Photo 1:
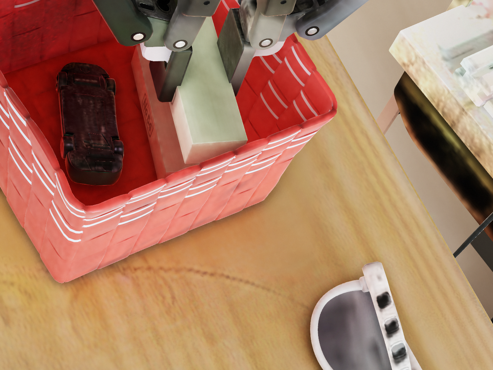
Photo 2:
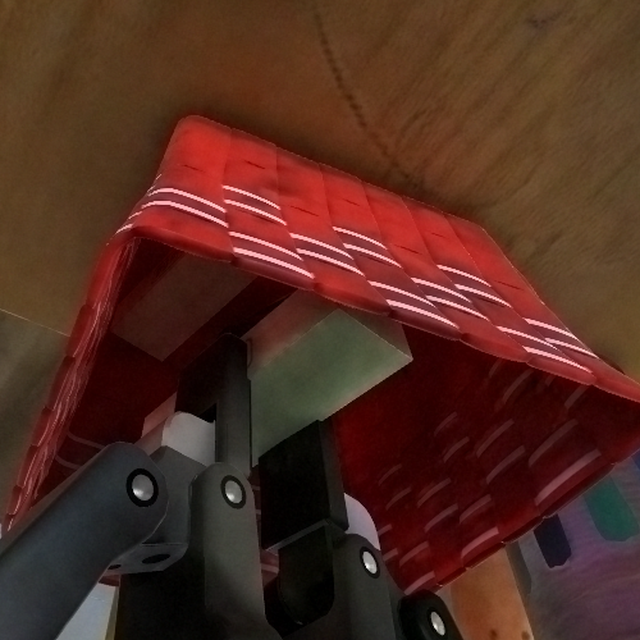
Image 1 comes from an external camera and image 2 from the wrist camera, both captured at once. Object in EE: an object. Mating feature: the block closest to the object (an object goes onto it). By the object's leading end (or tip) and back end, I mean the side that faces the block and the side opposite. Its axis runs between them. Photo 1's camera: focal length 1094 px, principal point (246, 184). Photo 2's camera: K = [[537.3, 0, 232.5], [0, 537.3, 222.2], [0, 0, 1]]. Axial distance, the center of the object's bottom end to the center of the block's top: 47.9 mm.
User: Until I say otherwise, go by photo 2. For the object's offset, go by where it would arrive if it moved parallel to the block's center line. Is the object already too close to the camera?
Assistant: Yes
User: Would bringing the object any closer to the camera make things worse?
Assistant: Yes
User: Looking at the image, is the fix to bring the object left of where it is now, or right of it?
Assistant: The fix is to bring it left.
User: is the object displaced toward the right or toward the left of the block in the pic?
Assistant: toward the right
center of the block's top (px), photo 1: (175, 105)
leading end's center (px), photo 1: (191, 89)
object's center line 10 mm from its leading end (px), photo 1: (197, 75)
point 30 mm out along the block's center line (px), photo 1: (189, 67)
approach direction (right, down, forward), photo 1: [-0.27, 0.52, 0.81]
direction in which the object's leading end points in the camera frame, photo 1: [-0.26, 0.52, 0.81]
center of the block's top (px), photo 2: (194, 291)
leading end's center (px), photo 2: (260, 369)
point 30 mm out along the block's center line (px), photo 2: (186, 353)
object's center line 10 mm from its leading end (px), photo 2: (261, 400)
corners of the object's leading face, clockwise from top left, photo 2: (144, 417), (329, 262), (398, 312), (208, 450)
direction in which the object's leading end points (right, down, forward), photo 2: [0.03, -0.55, 0.84]
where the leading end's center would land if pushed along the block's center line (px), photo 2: (258, 263)
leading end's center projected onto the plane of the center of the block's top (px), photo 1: (168, 149)
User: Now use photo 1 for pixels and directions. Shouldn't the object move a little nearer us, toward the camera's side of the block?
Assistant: No
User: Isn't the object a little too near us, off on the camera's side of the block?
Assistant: Yes
